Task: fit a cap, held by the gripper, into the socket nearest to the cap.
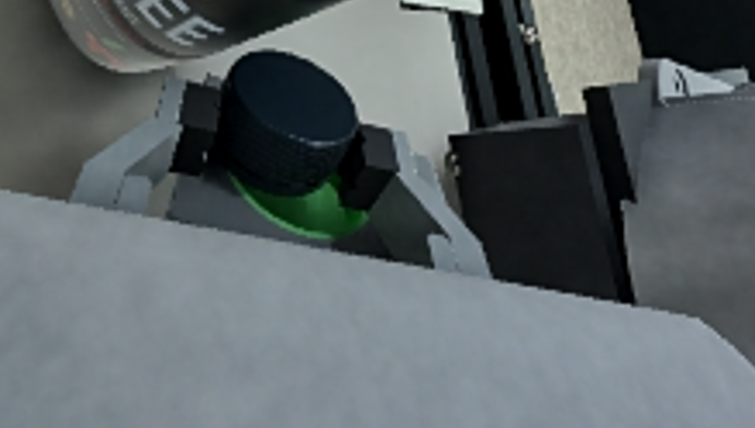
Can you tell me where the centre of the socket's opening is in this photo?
[298, 170]
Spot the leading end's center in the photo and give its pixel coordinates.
[270, 140]
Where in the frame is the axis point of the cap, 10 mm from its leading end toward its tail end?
[284, 115]
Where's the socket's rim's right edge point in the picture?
[364, 209]
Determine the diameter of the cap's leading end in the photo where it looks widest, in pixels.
137
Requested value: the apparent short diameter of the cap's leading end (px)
90
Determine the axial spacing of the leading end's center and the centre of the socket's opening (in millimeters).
4.3
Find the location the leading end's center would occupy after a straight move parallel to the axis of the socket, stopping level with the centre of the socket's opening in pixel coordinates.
[264, 151]
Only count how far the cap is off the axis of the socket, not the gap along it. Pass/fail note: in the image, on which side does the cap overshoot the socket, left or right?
Left
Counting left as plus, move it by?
-11.1 mm
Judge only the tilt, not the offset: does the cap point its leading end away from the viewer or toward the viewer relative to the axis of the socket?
away
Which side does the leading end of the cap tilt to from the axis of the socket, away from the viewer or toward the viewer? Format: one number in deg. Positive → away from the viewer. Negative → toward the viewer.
+4
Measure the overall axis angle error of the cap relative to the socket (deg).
4
